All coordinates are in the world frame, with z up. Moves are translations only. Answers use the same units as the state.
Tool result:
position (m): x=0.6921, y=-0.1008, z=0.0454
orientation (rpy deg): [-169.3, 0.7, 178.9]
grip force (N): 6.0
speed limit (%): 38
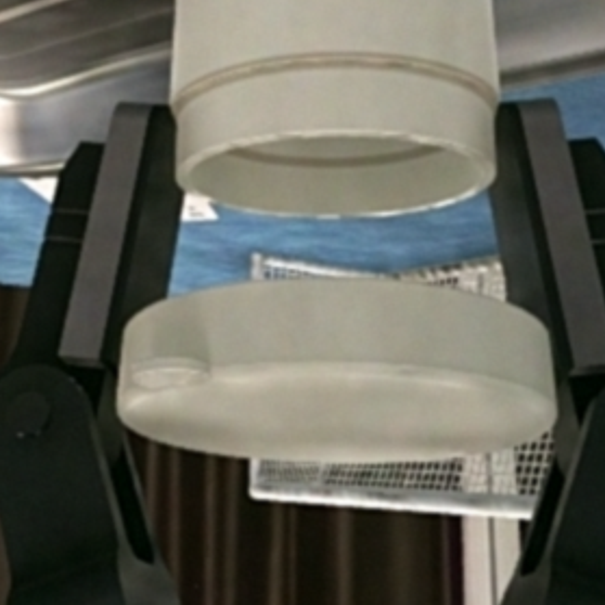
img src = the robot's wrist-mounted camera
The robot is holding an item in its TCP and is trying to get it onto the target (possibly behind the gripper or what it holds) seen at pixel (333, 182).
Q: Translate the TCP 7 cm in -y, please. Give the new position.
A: x=0.6921, y=-0.1708, z=0.0454
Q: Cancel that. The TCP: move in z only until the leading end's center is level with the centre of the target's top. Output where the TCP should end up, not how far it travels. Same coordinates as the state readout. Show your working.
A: Now at x=0.6921, y=-0.1008, z=0.0454
Move by x=0.0000, y=0.0000, z=-0.0240
x: 0.6921 + 0.0000 = 0.6921
y: -0.1008 + 0.0000 = -0.1008
z: 0.0454 - 0.0240 = 0.0214
=> x=0.6921, y=-0.1008, z=0.0214
